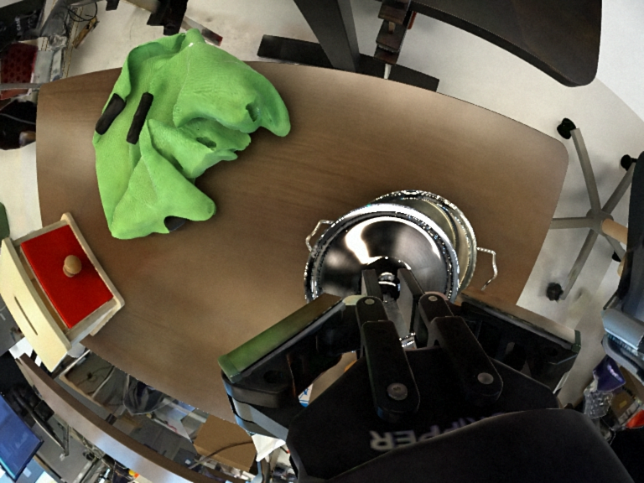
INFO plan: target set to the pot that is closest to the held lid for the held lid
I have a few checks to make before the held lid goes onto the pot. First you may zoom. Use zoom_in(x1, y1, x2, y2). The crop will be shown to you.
zoom_in(240, 120, 570, 450)
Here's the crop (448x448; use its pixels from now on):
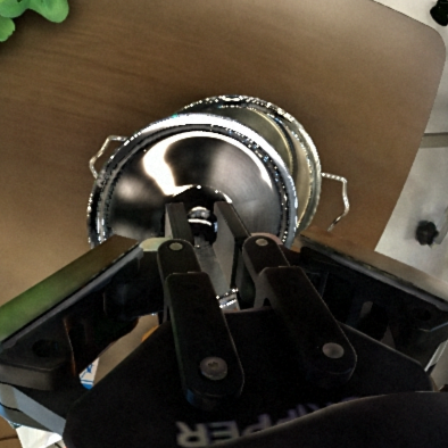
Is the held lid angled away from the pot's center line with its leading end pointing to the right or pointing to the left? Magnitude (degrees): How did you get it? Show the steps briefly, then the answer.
Leading end at [195, 222]
10 mm back along its center line: [199, 228]
If it were straight, that would be at [196, 233]
The difference has a component of 3.7 px to the right
At about 2.32 px/mm, that's 3.7 / 2.32 = 1.6 mm
Its back end leans asin(1.6 / 10) = 9° that way, so its leading end points to the left
Answer: Left, 9°
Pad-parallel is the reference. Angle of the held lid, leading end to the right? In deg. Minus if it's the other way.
0
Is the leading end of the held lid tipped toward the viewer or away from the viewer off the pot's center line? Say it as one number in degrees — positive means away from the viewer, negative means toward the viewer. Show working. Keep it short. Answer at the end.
If it were straight, the held lid would be seen about 28° from end-on
It's seen about 18° from end-on
Its back end leans 28 - 18 = 10° toward the viewer, so its leading end points away from the viewer
Answer: +10
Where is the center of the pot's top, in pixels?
[229, 193]
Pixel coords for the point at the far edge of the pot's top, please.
[240, 273]
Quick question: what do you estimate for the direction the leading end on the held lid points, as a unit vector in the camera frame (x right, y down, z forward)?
[0.05, -0.13, 0.99]
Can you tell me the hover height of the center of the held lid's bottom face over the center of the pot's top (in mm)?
24.6 mm
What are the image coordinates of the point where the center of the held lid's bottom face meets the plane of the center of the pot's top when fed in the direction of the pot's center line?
[194, 199]
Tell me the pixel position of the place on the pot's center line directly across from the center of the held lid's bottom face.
[235, 216]
